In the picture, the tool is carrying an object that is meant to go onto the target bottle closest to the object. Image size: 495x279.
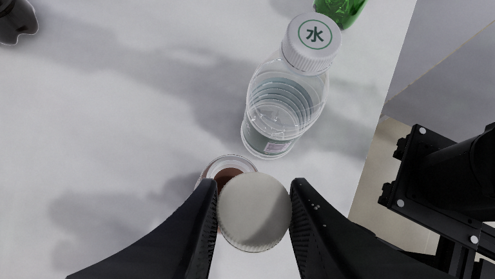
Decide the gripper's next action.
Swing the object's top 4 deg right and 13 deg down in the image, pivoting on its leading end. Move the object 10 mm left and 17 mm up in the image. Then slide it straight on.
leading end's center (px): (253, 216)
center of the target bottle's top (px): (231, 181)
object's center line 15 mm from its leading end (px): (254, 206)
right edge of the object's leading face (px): (288, 215)
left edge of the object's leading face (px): (217, 216)
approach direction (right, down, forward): [-0.08, 0.29, 0.95]
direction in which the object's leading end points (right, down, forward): [-0.01, 0.50, 0.87]

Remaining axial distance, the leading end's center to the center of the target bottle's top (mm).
Hard to tell from nearly end-on: probably 0 to 11 mm. A look from the side would settle it.
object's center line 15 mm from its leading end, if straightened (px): (256, 215)
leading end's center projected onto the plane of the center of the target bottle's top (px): (251, 216)
